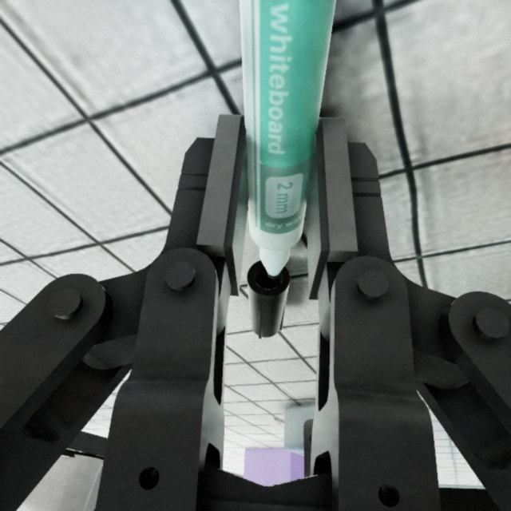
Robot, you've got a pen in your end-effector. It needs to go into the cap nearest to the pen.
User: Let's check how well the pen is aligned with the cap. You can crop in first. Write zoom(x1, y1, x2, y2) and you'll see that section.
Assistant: zoom(210, 220, 310, 320)
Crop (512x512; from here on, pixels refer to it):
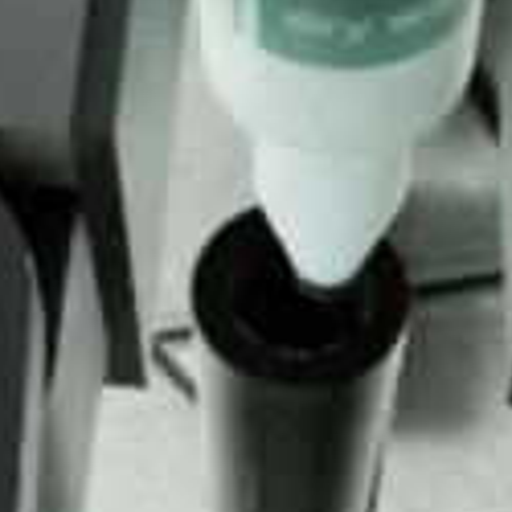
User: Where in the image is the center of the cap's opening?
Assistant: (300, 289)
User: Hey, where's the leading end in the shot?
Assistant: (325, 278)
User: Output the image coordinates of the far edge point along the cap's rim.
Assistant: (305, 228)
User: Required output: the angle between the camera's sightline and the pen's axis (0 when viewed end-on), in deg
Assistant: 30.1
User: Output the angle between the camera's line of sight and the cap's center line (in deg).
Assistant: 30.7
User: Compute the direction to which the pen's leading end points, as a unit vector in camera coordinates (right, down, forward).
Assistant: [0.01, 0.54, 0.84]
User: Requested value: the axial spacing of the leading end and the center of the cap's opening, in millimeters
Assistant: 2.2
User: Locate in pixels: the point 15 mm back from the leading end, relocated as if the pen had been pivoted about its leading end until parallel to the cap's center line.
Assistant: (334, 158)
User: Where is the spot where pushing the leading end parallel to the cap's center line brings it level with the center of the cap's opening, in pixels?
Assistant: (324, 294)
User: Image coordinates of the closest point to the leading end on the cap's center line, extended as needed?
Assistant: (301, 273)
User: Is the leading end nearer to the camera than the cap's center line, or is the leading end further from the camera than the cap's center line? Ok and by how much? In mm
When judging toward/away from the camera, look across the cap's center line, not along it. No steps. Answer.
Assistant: 0.3 mm nearer
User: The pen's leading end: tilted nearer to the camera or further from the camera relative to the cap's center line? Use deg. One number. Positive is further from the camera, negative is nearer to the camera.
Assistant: 0.9
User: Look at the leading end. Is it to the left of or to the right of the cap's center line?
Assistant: right
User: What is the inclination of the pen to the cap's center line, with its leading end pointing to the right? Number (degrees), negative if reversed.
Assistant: 0.8
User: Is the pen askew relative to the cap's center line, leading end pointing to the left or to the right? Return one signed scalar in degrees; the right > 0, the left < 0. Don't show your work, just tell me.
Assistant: 0.8
